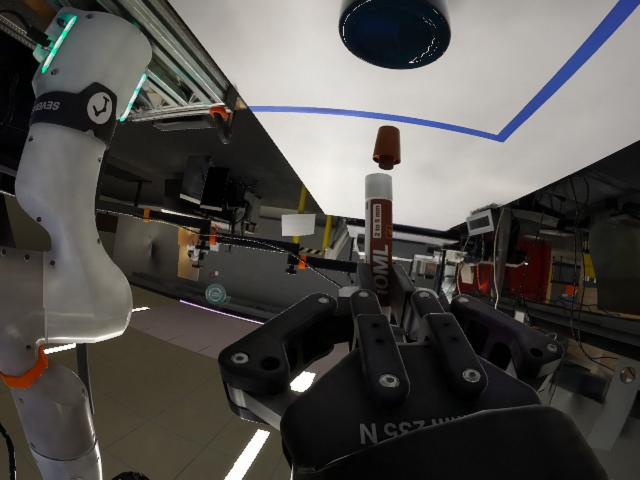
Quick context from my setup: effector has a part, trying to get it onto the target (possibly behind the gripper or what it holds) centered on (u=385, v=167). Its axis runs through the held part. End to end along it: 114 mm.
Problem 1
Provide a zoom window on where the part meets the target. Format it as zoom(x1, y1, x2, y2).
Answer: zoom(320, 150, 420, 250)
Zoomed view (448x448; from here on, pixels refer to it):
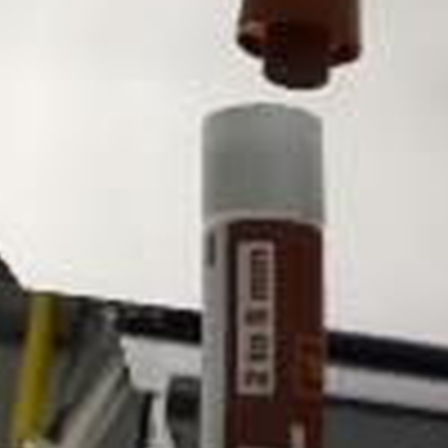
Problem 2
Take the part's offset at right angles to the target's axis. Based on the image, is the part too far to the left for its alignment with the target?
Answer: Yes
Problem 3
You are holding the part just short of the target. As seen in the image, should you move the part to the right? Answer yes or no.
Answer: Yes
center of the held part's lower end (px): [262, 124]
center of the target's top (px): [294, 80]
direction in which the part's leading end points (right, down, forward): [0.04, -0.99, 0.13]
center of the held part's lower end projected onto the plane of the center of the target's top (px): [267, 79]
